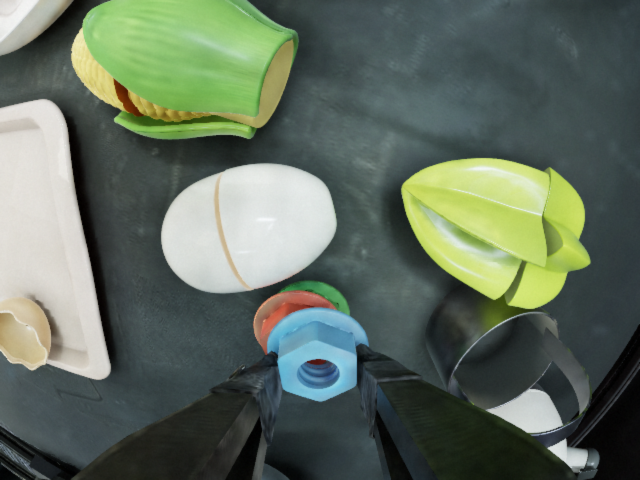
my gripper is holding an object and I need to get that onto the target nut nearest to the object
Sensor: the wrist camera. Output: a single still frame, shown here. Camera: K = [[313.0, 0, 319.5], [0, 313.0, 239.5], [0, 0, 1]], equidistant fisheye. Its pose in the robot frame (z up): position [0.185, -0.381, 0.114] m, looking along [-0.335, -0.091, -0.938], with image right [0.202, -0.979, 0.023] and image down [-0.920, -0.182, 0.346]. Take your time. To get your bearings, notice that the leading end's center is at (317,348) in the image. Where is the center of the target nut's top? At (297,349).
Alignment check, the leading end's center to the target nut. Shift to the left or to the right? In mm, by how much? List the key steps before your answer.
Leading end at (317,348), target nut at (297,349)
Gap along the axis ≈ 2.6 mm
Pushed straight on, it lands at (317,343)
Its miss has a component of 20.4 px to the right
Scale that way ≈ 2.86 px/mm
Offset = 20.4 / 2.86 = 7.1 mm
=> 7.1 mm left

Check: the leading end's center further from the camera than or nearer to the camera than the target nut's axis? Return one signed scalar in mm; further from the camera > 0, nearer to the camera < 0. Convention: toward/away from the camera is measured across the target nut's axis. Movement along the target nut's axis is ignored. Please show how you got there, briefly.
Leading end at (317,348), target nut at (297,349)
Gap along the axis ≈ 2.6 mm
Pushed straight on, it lands at (317,343)
Its miss has a component of 6.2 px nearer to the camera
Scale that way ≈ 2.16 px/mm
Offset = 6.2 / 2.16 = 2.9 mm
=> -2.9

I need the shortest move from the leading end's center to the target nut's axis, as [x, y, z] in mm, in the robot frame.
[-4.0, 6.6, 0.0]

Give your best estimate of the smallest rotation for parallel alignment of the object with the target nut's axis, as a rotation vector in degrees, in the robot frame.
[0, -1, 0]

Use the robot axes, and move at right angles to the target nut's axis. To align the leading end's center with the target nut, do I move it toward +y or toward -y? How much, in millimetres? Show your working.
Move to the right ≈ -7.1 mm, along [0.17, -0.99, 0.00]
Move further from the camera ≈ 2.9 mm, along [-0.99, -0.17, 0.00]
y: -7.1 × -0.99 + 2.9 × -0.17 = 6.5 mm
=> 6.5 mm +y

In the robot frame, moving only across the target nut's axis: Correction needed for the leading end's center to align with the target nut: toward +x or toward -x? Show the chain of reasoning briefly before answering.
Move to the right ≈ -7.1 mm, along [0.17, -0.99, 0.00]
Move further from the camera ≈ 2.9 mm, along [-0.99, -0.17, 0.00]
x: -7.1 × 0.17 + 2.9 × -0.99 = -4.1 mm
=> -x

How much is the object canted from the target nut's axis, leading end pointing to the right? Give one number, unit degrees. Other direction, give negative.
0

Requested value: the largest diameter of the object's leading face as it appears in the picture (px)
101

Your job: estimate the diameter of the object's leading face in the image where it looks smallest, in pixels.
77

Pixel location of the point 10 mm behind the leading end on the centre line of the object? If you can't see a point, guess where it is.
(318,367)

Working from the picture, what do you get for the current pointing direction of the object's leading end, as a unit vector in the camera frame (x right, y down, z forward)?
[-0.02, -0.33, 0.94]

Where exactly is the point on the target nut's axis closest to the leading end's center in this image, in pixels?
(296,354)

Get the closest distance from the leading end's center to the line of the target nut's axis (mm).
7.7
